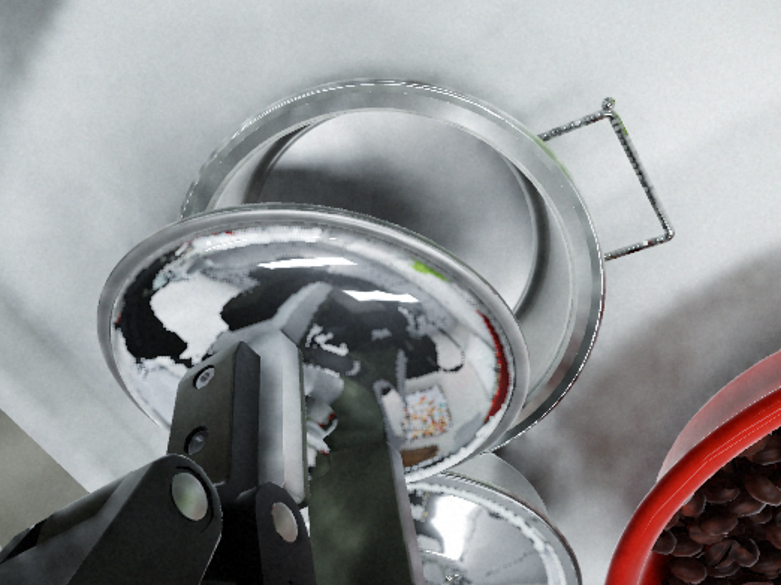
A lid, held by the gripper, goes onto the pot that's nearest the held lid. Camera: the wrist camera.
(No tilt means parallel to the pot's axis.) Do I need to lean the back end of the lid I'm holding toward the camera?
Yes.
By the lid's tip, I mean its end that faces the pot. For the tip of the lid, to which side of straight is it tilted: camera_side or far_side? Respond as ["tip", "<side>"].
["tip", "camera_side"]
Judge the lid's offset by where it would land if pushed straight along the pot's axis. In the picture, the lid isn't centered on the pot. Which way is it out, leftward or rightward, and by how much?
Leftward, 10 mm
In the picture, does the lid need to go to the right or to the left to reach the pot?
It needs to go to the right.
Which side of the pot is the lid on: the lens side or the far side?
the far side
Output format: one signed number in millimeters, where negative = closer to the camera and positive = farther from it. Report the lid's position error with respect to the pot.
12
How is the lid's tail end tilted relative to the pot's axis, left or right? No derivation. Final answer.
right
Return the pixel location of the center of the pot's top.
[372, 307]
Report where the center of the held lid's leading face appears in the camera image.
[306, 373]
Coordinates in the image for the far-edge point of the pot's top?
[321, 461]
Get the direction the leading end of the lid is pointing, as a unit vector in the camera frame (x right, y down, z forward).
[0.15, -0.75, 0.64]
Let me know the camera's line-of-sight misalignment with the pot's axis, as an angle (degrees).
28°
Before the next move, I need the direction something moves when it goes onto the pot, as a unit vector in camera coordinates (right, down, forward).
[0.20, -0.50, 0.84]
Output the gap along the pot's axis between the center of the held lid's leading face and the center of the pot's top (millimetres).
17 mm
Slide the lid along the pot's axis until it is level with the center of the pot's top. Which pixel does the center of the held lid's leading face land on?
[320, 336]
